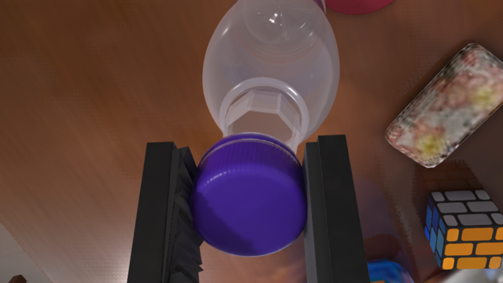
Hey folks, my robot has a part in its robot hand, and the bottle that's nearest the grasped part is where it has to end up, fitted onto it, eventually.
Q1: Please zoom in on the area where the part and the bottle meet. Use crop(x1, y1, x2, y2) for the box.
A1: crop(180, 60, 350, 230)
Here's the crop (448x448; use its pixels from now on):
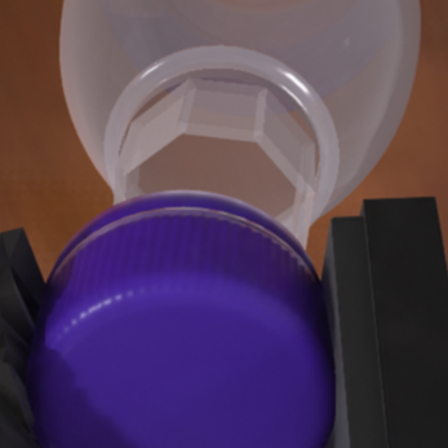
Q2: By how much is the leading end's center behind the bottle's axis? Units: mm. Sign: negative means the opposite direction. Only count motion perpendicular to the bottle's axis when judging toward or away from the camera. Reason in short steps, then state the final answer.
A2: Leading end at [183, 310], bottle at [211, 216]
Gap along the axis ≈ 14.1 mm
Pushed straight on, it lands at [195, 243]
Its miss has a component of 29.1 px away from the viewer
Scale that way ≈ 7.32 px/mm
Offset = 29.1 / 7.32 = 4.0 mm
=> +4.0
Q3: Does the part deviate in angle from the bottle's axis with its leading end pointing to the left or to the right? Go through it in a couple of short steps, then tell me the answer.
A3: Leading end at [183, 310]
10 mm back along its center line: [183, 369]
If it were straight, that would be at [173, 368]
The difference has a component of 9.2 px to the right
At about 10.13 px/mm, that's 9.2 / 10.13 = 0.9 mm
Its back end leans asin(0.9 / 10) = 5° that way, so its leading end points to the left
=> Left
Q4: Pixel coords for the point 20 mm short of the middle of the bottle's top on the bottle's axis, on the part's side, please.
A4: [196, 314]
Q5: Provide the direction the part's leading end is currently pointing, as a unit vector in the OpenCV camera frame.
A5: [0.00, -0.50, 0.87]
